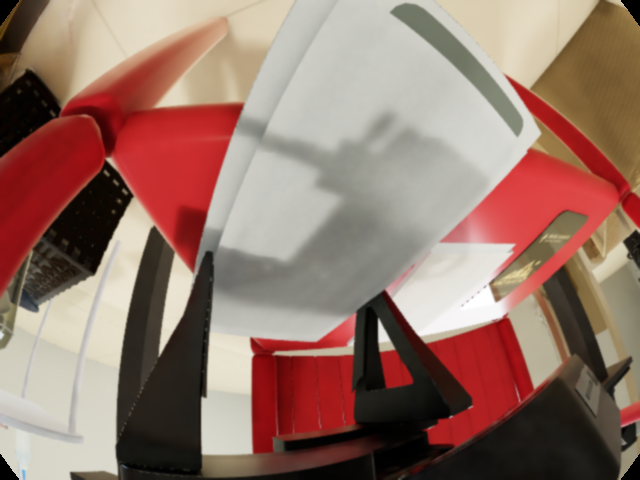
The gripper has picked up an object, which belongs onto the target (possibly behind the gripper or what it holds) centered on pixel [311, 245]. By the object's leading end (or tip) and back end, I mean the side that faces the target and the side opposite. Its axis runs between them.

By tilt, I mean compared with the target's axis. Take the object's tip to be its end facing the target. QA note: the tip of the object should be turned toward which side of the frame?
Right
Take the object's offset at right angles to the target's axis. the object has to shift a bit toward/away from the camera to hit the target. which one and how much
toward, 1.2 mm
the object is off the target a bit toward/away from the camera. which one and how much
away, 1.2 mm
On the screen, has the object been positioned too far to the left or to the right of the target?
It has been positioned too far to the right.
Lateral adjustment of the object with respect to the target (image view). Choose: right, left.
Left
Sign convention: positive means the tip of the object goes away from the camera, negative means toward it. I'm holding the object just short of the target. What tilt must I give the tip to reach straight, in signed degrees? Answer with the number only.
-3
